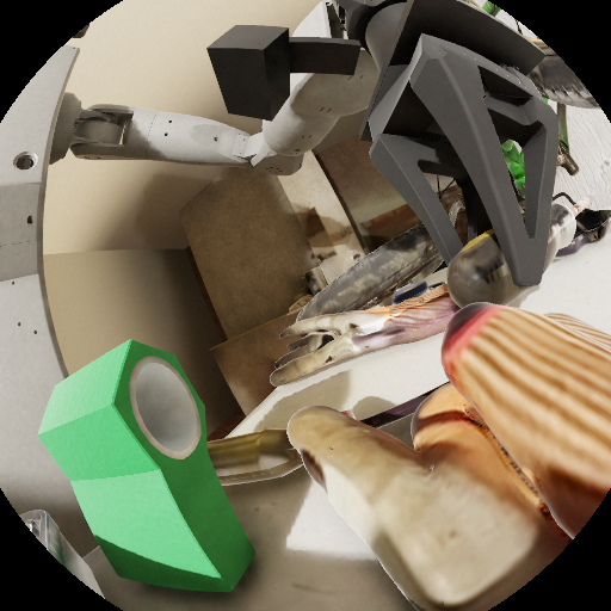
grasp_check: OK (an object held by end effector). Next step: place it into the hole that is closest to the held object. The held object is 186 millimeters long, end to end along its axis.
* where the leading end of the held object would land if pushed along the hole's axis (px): (181, 421)
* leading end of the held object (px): (457, 293)
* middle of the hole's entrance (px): (169, 406)
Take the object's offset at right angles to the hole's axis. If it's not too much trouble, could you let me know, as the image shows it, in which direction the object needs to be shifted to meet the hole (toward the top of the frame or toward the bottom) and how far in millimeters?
Toward the top of the frame, 5.7 mm
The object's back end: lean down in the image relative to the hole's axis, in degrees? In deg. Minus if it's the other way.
0
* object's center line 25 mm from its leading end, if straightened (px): (499, 266)
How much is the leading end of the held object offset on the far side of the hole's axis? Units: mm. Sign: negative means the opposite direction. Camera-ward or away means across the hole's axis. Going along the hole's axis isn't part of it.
3.3
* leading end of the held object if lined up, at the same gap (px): (454, 274)
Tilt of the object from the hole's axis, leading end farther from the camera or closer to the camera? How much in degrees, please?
1° closer
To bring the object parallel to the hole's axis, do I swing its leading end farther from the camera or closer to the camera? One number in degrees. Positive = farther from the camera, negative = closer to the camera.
1
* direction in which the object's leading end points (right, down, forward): [-0.91, 0.42, -0.06]
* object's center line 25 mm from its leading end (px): (498, 267)
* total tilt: 1°
